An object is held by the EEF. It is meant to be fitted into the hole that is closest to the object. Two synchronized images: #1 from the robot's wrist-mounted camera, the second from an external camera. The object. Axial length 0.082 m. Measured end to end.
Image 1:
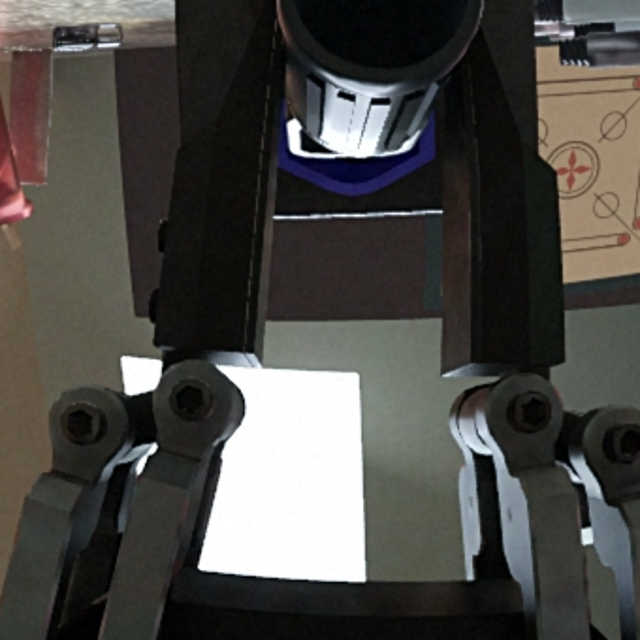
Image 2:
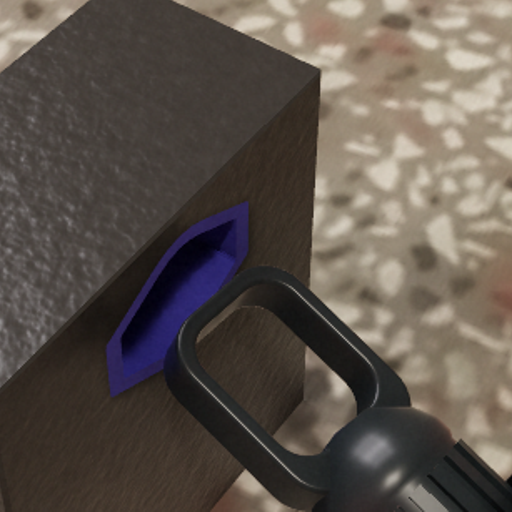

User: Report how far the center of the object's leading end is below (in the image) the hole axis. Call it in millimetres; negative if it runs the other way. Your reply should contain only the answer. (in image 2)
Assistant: -0.6
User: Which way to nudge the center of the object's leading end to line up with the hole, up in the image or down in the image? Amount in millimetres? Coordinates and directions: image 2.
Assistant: down, 0.6 mm
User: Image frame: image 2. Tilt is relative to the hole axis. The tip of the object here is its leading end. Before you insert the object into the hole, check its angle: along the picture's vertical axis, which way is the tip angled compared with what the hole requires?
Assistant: Up
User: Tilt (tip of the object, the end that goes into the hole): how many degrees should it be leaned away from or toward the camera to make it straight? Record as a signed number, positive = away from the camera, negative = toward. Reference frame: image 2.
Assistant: 14°
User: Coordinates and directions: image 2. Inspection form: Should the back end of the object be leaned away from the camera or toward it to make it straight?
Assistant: The back end should be leaned 14° toward the camera.
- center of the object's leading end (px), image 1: (349, 136)
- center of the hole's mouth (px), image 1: (352, 133)
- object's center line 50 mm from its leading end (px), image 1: (364, 65)
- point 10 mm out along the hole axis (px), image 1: (351, 137)
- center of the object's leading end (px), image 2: (206, 306)
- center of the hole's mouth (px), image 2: (181, 296)
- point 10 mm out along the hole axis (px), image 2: (229, 323)
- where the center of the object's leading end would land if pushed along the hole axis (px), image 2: (183, 293)
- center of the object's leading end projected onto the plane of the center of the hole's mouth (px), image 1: (350, 133)
